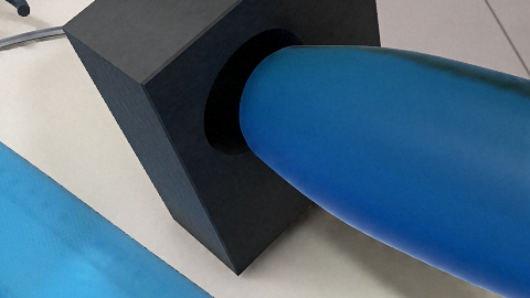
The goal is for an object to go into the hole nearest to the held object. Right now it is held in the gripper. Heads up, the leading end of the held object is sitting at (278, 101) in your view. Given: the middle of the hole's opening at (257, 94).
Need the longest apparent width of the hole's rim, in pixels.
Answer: 141
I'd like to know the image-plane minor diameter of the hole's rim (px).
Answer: 81
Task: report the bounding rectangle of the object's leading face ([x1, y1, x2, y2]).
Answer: [235, 47, 317, 153]
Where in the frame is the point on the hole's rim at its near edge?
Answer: (219, 71)
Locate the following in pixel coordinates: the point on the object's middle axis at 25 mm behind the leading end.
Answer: (352, 128)
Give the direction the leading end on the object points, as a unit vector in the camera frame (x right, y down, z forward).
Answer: [-0.58, -0.27, 0.77]
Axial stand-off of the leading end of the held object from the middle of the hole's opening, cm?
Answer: 0.34 cm
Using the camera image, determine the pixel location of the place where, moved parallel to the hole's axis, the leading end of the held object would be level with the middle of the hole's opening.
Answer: (268, 95)
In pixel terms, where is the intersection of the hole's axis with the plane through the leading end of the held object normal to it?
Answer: (266, 99)
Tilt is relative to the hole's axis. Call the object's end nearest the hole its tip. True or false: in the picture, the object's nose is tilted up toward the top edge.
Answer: False
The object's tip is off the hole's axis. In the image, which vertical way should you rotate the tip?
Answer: Up
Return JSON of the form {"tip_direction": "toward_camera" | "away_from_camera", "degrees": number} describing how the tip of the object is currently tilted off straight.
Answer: {"tip_direction": "away_from_camera", "degrees": 11}
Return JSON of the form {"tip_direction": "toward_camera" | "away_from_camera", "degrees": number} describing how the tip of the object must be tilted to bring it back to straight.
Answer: {"tip_direction": "toward_camera", "degrees": 11}
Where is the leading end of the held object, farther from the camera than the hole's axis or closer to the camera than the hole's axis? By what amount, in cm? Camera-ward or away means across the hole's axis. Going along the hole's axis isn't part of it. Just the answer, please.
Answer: 0.48 cm farther
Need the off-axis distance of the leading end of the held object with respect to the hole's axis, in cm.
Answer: 0.50
